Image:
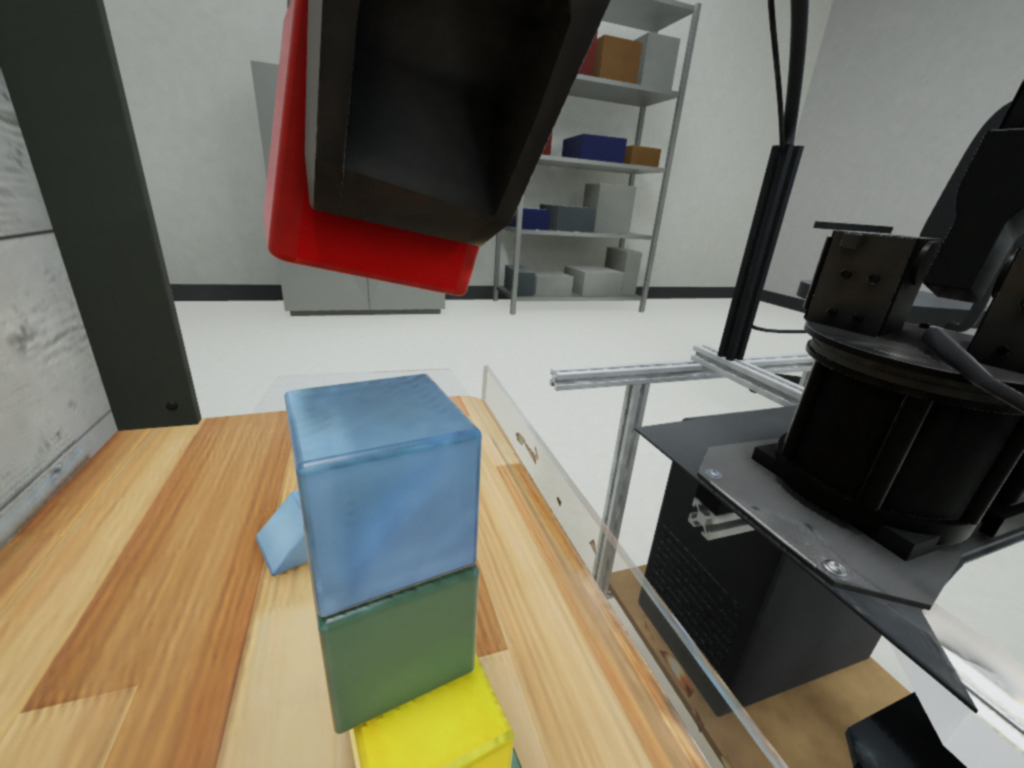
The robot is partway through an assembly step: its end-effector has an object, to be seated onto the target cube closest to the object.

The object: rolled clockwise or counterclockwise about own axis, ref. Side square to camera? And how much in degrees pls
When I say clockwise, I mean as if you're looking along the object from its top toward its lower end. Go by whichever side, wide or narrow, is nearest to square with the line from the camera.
Counterclockwise, 13°
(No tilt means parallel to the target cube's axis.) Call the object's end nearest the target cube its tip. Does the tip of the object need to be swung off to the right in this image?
Yes.
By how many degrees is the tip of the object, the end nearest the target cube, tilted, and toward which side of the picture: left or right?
14° to the left
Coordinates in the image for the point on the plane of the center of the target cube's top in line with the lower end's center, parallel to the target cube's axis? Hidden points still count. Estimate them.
x=371, y=393
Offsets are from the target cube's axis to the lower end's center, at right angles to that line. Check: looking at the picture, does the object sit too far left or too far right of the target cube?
Too far left
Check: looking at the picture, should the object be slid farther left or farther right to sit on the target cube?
Farther right
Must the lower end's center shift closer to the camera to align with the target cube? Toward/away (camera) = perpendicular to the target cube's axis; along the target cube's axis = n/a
Yes
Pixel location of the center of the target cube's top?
x=377, y=408
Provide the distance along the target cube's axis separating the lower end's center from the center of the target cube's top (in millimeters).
25 mm
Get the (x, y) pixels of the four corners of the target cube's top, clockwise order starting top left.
x=282, y=388, x=428, y=370, x=484, y=430, x=294, y=469
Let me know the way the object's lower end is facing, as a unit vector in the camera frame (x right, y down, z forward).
[-0.31, 0.88, 0.36]
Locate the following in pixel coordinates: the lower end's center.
x=362, y=256
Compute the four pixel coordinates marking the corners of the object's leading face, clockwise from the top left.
x=262, y=217, x=418, y=255, x=471, y=300, x=267, y=259
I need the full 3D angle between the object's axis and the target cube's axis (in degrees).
14°
